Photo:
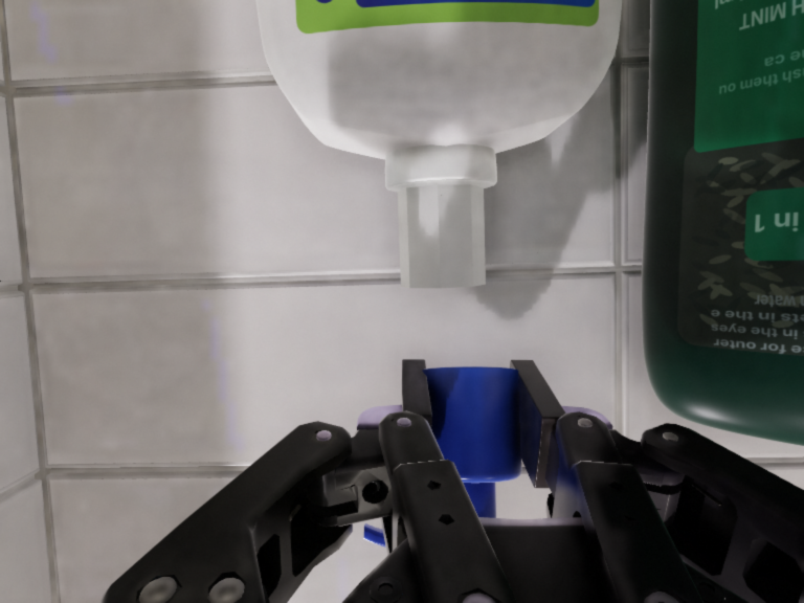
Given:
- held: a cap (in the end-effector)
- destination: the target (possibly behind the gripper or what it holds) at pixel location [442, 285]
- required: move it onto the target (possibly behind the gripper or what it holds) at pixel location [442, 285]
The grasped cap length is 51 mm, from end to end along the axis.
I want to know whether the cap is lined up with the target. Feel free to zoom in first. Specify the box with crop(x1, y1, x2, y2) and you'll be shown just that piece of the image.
crop(310, 230, 620, 540)
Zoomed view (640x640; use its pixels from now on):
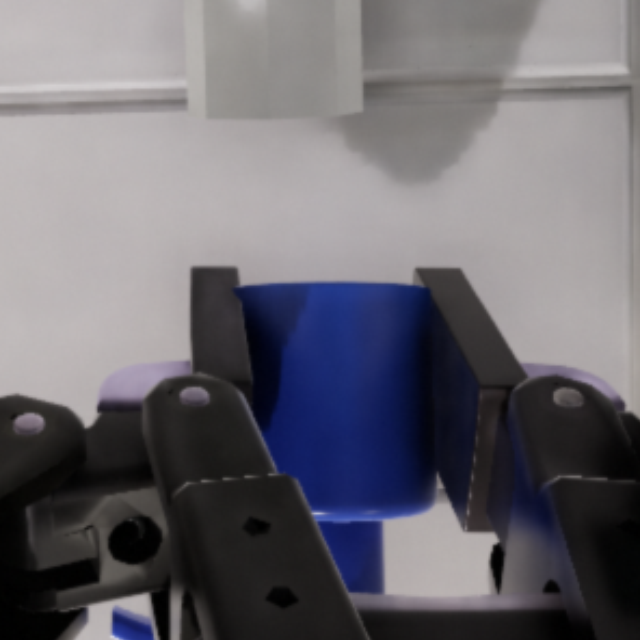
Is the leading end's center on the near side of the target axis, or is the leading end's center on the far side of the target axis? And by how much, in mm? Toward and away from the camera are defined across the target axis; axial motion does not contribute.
Unclear from this view: somewhere between 6.0 mm to the near side and 14.0 mm to the far side. I'd look again from closer, or from another side.
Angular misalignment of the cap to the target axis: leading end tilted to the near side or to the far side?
far side
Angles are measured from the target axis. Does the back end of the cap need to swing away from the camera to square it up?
Yes
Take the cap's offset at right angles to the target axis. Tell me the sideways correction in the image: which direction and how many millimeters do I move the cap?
Left, 7.2 mm
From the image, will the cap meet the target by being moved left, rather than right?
Yes
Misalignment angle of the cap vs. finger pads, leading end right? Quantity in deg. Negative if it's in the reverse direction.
0
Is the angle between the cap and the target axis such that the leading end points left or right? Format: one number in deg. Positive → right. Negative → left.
0
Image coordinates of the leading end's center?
[328, 289]
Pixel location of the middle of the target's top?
[274, 114]
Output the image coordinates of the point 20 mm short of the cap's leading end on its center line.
[331, 428]
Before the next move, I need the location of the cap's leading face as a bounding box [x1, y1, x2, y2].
[227, 281, 430, 295]
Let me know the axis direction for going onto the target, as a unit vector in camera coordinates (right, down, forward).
[-0.03, -1.00, -0.09]
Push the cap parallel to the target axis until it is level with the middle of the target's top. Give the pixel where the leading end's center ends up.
[324, 111]
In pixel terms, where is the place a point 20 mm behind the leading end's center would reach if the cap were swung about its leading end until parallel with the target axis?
[331, 420]
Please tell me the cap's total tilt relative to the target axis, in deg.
16
